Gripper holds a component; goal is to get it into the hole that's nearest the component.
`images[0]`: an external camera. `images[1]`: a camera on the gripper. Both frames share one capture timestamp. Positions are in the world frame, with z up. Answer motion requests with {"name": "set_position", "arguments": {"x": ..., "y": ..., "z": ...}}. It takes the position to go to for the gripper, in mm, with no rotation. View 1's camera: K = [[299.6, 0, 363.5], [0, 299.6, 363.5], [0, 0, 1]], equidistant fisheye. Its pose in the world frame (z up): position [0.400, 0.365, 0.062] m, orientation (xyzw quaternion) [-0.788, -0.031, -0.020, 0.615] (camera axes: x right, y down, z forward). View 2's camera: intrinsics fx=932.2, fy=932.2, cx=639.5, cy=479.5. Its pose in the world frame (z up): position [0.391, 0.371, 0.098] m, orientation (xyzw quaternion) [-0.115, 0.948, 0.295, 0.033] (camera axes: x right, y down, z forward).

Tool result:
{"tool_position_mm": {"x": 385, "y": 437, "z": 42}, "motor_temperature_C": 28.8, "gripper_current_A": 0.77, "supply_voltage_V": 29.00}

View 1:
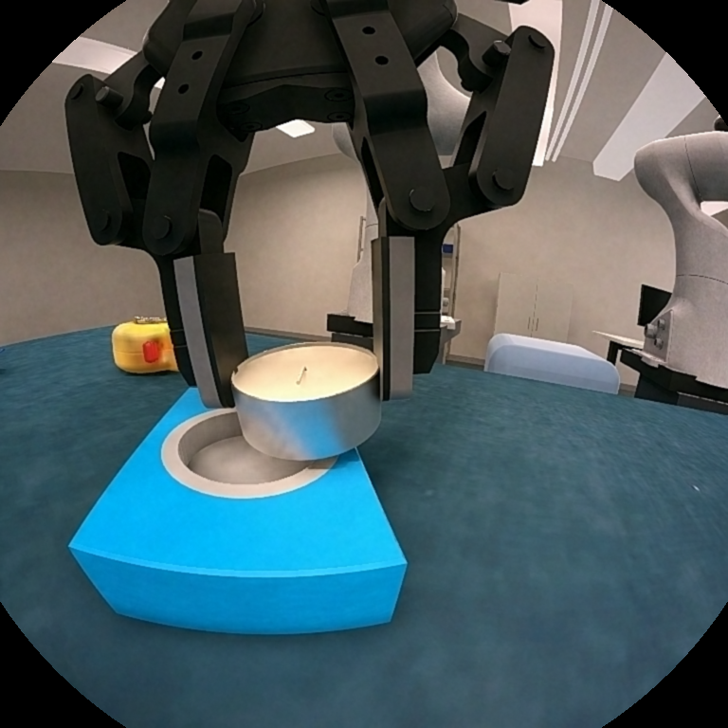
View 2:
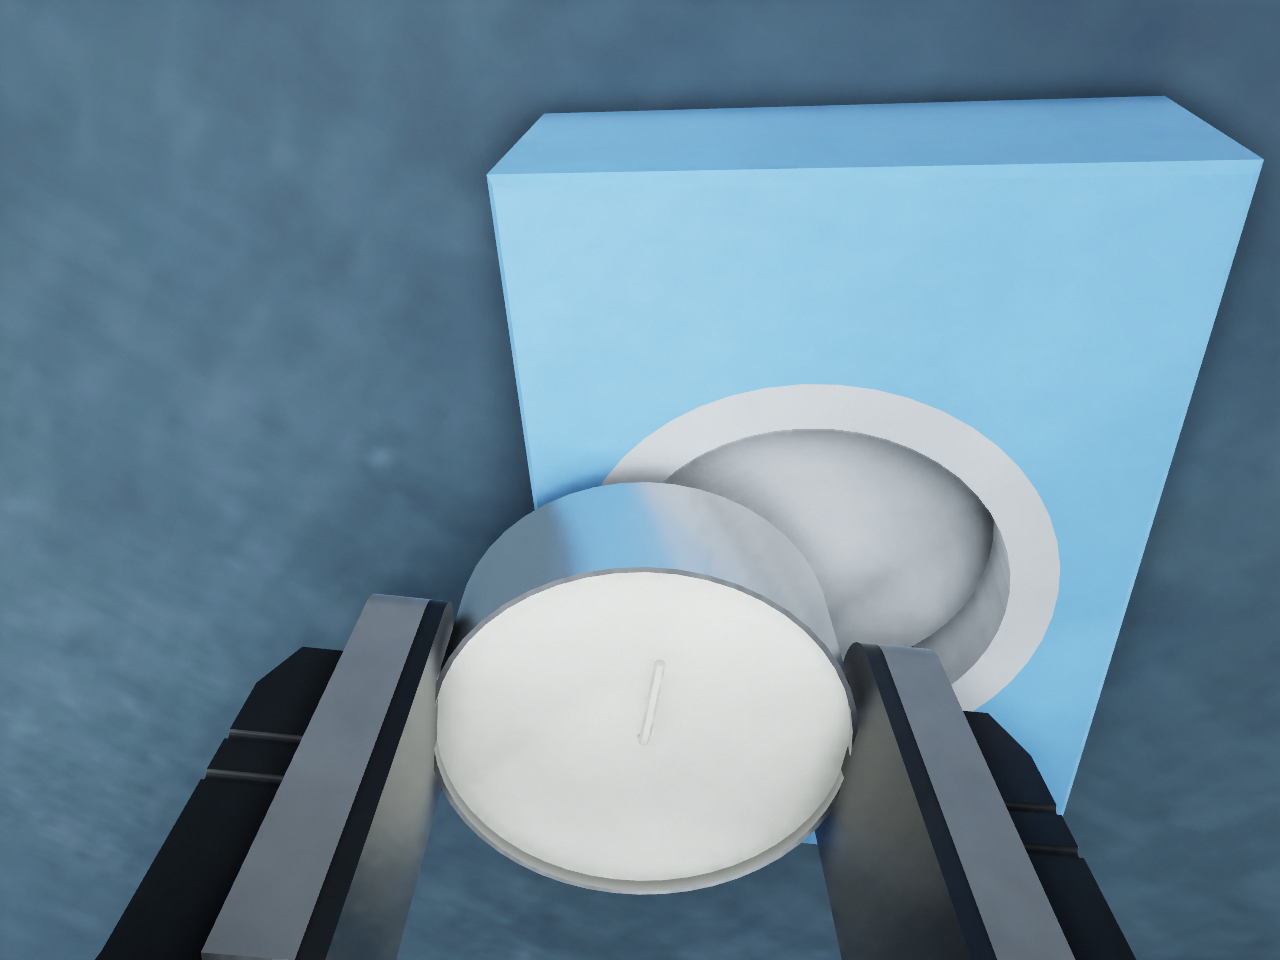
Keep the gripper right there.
{"name": "set_position", "arguments": {"x": 385, "y": 437, "z": 42}}
